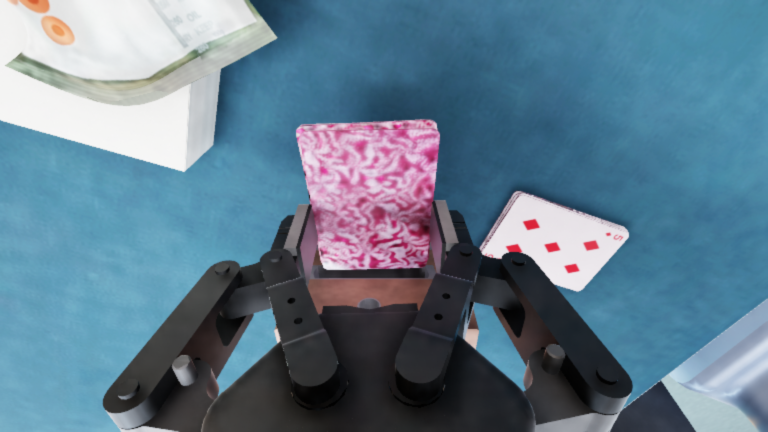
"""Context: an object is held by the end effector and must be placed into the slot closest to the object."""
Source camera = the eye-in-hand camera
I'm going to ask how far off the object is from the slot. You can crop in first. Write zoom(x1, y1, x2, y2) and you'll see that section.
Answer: zoom(310, 60, 570, 320)
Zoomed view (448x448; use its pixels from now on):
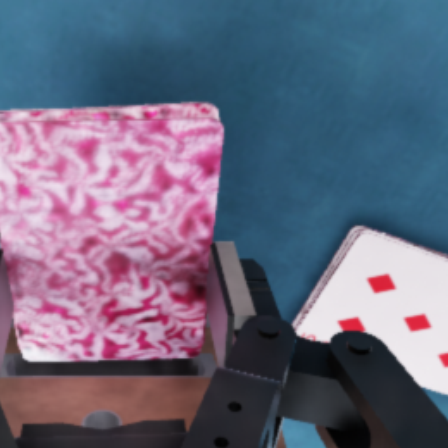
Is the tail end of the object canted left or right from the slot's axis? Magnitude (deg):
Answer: 1 degree left
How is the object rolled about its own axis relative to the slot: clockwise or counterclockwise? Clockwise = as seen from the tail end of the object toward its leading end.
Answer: Counterclockwise
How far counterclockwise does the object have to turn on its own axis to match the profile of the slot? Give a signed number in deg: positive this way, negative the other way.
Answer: -2
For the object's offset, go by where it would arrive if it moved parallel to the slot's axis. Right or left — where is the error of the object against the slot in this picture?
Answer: Right
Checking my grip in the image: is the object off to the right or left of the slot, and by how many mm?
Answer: Right, 2 mm
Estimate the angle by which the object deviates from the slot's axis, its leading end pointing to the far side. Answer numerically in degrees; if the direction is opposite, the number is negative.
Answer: +11
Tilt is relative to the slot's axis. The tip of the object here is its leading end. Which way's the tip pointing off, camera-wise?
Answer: Away from the camera.
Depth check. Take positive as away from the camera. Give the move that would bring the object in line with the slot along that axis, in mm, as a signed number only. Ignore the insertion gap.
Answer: -4
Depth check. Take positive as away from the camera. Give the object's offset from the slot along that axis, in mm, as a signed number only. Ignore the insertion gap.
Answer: +4
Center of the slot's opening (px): x=105, y=365
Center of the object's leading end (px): x=112, y=353
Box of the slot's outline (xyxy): [6, 354, 205, 376]
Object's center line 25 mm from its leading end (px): x=109, y=299
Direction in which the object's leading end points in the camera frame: [0.02, 0.73, 0.68]
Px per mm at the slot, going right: 3.1
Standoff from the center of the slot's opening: 0.002 m
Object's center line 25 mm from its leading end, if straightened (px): x=110, y=289
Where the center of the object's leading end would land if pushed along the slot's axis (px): x=112, y=357
